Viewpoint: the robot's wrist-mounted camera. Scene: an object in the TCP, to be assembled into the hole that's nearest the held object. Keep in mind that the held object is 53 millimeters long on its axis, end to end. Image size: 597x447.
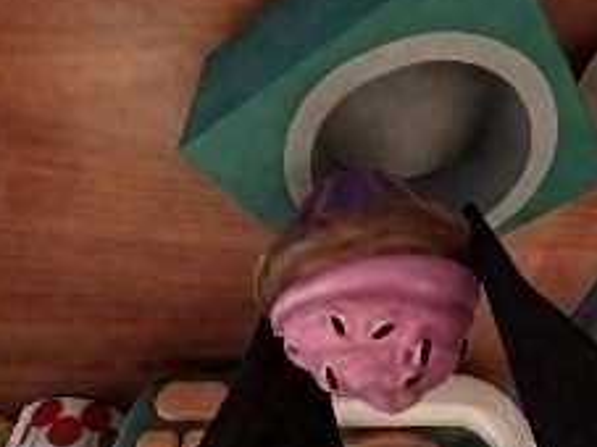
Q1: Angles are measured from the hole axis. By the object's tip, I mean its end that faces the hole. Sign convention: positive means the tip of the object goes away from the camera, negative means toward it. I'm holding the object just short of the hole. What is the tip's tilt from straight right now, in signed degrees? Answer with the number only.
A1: -11
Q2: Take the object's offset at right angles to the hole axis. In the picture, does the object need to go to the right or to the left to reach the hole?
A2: It needs to go to the right.
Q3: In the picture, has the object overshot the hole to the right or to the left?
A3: It has overshot to the left.
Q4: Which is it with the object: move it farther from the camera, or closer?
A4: Move it closer to the camera, 3.4 mm.
